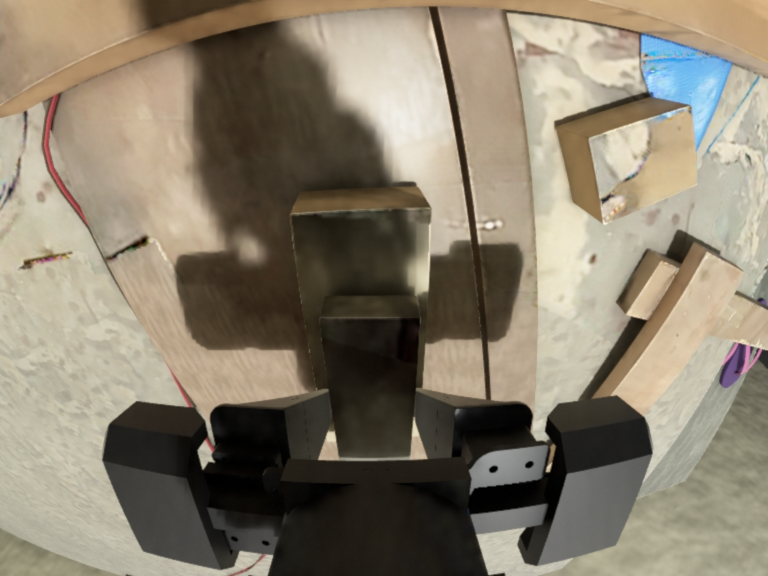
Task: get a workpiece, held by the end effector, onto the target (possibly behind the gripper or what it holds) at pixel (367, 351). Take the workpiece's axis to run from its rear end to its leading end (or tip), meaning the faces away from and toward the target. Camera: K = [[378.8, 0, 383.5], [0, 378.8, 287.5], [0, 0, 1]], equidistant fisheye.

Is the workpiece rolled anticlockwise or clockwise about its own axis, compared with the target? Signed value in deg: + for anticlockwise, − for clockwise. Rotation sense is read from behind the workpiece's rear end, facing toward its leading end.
-1
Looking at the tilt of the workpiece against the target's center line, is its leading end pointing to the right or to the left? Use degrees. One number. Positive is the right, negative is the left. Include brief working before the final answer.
Leading end at [373, 382]
10 mm back along its center line: [372, 396]
If it were straight, that would be at [374, 396]
The difference has a component of 1.5 px to the left
At about 1.96 px/mm, that's 1.5 / 1.96 = 0.8 mm
Its rear end leans asin(0.8 / 10) = 5° that way, so its leading end points to the right
So: 5
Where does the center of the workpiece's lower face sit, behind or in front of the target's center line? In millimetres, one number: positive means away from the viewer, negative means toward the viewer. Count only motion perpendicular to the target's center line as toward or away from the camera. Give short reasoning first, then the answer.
Leading end at [373, 382], target at [367, 351]
Gap along the axis ≈ 3.8 mm
Pushed straight on, it lands at [372, 377]
Its miss has a component of 26.1 px away from the viewer
Scale that way ≈ 1.41 px/mm
Offset = 26.1 / 1.41 = 18.5 mm
So: 18.5
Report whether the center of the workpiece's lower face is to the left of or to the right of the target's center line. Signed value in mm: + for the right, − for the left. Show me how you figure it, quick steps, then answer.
Leading end at [373, 382], target at [367, 351]
Gap along the axis ≈ 3.8 mm
Pushed straight on, it lands at [372, 377]
Its miss has a component of 3.2 px to the right
Scale that way ≈ 1.91 px/mm
Offset = 3.2 / 1.91 = 1.7 mm
So: 1.7
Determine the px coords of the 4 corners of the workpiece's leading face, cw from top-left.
[323, 294], [417, 294], [408, 442], [341, 442]
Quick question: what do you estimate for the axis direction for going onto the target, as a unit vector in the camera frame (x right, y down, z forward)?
[-0.08, -0.50, 0.86]
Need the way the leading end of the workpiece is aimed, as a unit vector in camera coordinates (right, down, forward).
[0.00, -0.51, 0.86]
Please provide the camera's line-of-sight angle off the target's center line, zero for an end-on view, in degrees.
40
